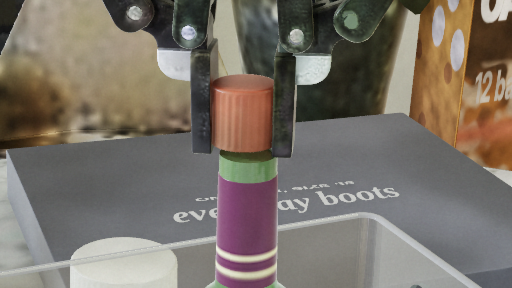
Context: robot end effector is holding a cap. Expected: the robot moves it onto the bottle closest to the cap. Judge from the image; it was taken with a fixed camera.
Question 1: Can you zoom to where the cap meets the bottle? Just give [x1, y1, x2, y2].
[190, 50, 310, 170]
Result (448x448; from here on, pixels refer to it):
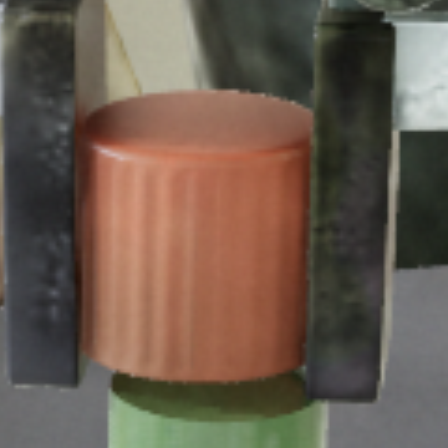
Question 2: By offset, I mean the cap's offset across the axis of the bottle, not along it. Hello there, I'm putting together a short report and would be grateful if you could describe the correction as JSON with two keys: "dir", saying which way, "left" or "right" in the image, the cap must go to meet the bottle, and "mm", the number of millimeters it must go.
{"dir": "right", "mm": 1.8}
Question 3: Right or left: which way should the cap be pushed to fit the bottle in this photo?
It should be pushed to the right.
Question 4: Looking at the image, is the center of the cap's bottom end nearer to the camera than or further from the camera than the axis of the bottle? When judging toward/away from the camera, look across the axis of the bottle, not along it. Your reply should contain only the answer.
Further
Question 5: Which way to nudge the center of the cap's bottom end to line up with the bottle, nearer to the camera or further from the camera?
Nearer
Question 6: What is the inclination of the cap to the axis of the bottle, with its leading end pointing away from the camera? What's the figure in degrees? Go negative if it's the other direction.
0
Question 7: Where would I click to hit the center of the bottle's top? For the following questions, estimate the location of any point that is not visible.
(218,382)
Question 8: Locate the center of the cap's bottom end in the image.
(201,341)
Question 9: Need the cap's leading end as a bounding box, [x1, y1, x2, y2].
[75, 300, 326, 384]
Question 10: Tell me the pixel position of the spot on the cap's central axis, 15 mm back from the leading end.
(203,191)
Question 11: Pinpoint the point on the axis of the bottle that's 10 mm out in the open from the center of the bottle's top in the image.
(220,282)
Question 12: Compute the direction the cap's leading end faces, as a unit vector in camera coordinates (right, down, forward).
[-0.02, 0.94, 0.34]
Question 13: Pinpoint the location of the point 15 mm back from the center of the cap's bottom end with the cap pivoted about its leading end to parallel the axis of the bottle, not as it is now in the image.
(203,191)
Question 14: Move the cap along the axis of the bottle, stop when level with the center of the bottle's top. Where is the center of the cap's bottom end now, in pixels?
(200,368)
